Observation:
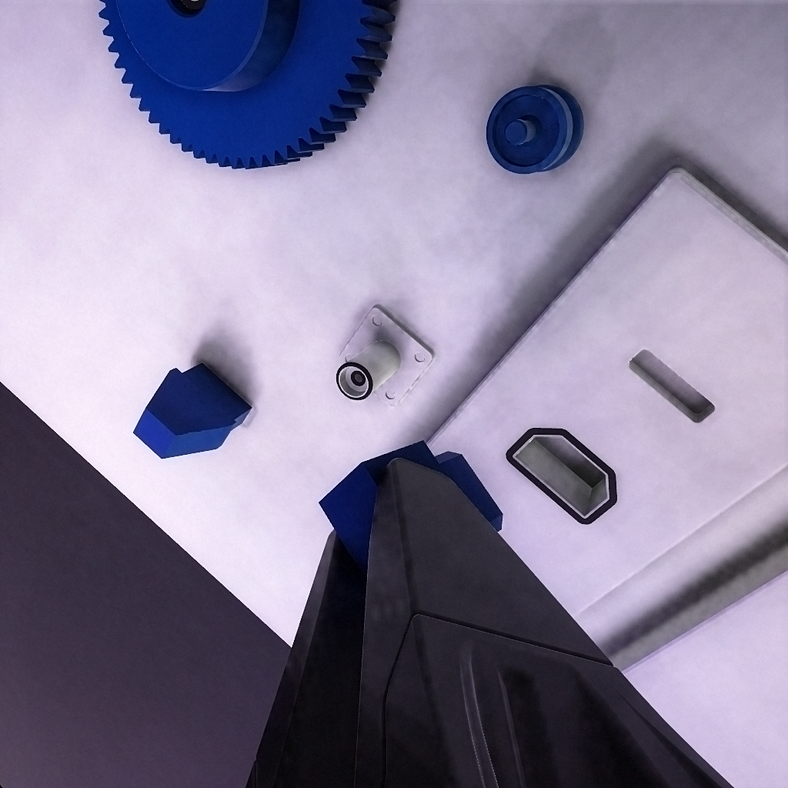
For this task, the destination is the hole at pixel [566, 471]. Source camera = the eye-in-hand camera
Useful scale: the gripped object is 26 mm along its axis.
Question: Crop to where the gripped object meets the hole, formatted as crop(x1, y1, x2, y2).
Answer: crop(330, 250, 650, 570)
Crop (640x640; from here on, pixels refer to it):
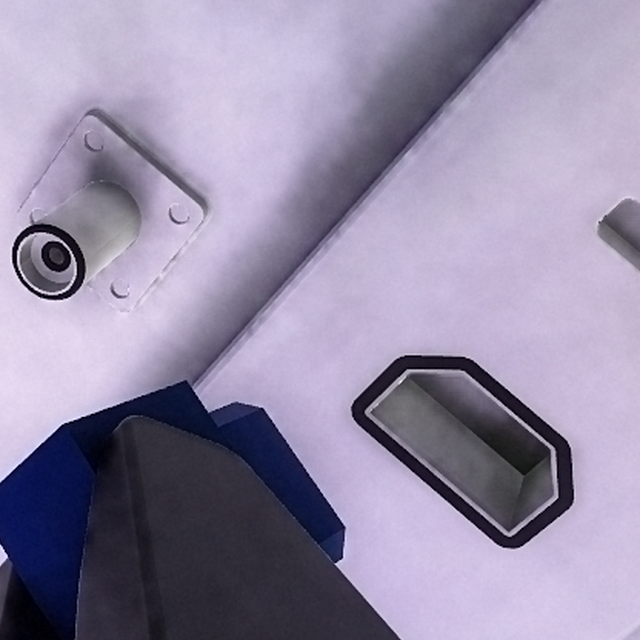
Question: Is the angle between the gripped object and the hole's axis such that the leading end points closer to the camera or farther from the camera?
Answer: Farther
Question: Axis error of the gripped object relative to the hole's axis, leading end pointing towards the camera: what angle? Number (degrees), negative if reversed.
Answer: -6
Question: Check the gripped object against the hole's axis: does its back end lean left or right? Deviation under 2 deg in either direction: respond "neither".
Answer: Left
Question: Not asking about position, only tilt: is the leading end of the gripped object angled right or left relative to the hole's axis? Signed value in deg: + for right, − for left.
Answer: +17
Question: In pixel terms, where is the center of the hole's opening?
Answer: (471, 443)
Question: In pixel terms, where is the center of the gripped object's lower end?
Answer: (274, 489)
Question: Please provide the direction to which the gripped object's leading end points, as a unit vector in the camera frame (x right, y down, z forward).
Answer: [0.60, -0.15, 0.79]
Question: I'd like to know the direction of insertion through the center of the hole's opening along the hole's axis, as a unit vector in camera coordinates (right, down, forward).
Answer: [0.39, -0.37, 0.84]
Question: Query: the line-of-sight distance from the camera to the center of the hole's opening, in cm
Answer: 13.7 cm
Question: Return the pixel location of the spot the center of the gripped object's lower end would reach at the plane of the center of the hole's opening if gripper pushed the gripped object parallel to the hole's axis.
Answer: (337, 383)
